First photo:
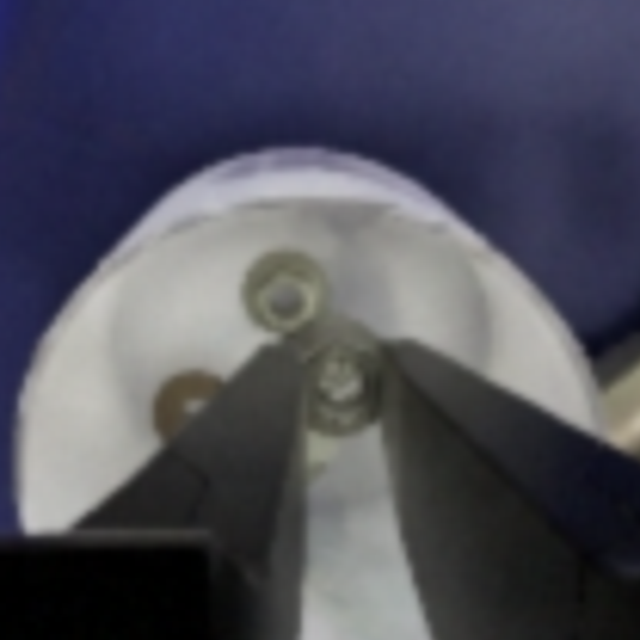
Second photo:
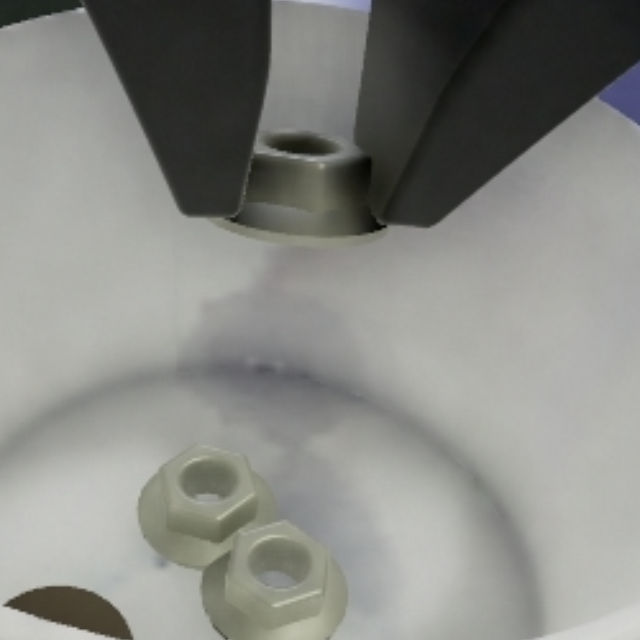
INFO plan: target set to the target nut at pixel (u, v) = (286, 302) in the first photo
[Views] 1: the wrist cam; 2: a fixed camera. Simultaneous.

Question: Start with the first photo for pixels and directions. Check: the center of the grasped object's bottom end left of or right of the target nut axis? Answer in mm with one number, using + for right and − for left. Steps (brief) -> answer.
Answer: Leading end at (336, 375), target nut at (286, 302)
Gap along the axis ≈ 29.5 mm
Pushed straight on, it lands at (324, 296)
Its miss has a component of 38.6 px right
Scale that way ≈ 6.58 px/mm
Offset = 38.6 / 6.58 = 5.9 mm
Final answer: 5.9
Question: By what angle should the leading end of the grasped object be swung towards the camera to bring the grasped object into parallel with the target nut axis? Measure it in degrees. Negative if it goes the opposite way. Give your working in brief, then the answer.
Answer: Leading end at (336, 375)
10 mm back along its center line: (345, 391)
If it were straight, that would be at (341, 413)
The difference has a component of 20.6 px closer to the camera
At about 8.64 px/mm, that's 20.6 / 8.64 = 2.4 mm
Its rear end leans asin(2.4 / 10) = 14° that way, so its leading end points farther from the camera
Final answer: 14
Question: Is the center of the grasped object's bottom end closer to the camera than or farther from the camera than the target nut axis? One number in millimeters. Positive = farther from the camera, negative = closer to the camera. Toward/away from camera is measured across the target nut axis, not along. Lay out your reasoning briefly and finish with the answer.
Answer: The first photo: leading end at (336, 375), target nut at (286, 302)
The second photo: leading end at (295, 212), target nut at (208, 479)
Let g be the gap along the axis, d the offset away from the first photo's camera, and s the offset to the right in the first photo
s ≈ 5.9 mm
In the first photo it looks 8.7 mm out along the axis: 0.33 g + 0.94 d - 0.06 s = 8.7
In the second photo it looks 20.0 mm out along the axis: 0.64 g - 0.76 d + 0.13 s = 20.0
Solving: g = 29.3 mm, d = -0.6 mm
Final answer: -0.6
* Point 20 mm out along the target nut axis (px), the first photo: (287, 353)
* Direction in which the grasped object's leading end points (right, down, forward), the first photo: [0.01, 0.09, 1.00]
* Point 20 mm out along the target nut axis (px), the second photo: (214, 319)
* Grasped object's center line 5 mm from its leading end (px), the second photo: (301, 148)
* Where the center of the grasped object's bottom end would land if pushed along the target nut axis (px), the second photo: (268, 469)
